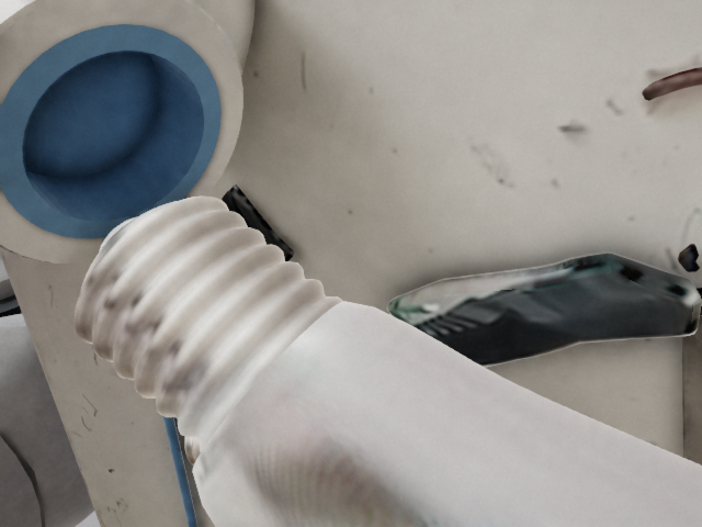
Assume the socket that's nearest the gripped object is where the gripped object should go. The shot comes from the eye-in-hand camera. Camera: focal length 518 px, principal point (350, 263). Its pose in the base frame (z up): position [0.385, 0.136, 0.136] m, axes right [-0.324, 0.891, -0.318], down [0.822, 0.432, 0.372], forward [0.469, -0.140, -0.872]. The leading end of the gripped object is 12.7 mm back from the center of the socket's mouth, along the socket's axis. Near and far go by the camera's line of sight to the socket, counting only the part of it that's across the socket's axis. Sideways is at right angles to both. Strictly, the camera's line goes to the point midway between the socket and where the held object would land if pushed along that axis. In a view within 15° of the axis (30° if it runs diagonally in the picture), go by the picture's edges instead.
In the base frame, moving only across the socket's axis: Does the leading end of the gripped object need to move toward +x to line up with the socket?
no

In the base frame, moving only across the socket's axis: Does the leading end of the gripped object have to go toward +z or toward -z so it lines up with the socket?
-z

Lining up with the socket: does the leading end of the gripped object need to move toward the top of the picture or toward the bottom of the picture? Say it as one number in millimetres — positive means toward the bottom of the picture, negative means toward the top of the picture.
-10

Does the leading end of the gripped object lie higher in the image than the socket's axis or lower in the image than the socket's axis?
lower

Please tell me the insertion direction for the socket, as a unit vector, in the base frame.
[-0.07, -0.94, -0.32]

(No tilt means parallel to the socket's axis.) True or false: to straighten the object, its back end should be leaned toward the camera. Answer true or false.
true

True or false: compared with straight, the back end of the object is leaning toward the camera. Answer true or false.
false

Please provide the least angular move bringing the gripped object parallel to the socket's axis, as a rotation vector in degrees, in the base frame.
[11, -3, 6]

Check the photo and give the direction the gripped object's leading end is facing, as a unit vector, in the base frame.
[-0.19, -0.97, -0.13]

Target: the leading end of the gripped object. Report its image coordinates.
(122, 237)

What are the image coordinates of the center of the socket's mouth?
(124, 143)

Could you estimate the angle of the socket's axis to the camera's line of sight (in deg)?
42 deg

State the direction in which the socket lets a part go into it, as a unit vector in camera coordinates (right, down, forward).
[-0.72, -0.59, 0.38]

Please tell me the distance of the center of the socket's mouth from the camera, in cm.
9.2 cm

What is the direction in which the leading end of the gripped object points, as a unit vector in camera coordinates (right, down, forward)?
[-0.76, -0.63, 0.16]

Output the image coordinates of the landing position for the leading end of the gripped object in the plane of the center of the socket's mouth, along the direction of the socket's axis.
(77, 191)

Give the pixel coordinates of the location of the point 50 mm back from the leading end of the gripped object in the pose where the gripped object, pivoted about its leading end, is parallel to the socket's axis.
(369, 494)

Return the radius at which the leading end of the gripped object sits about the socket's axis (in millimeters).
10 mm
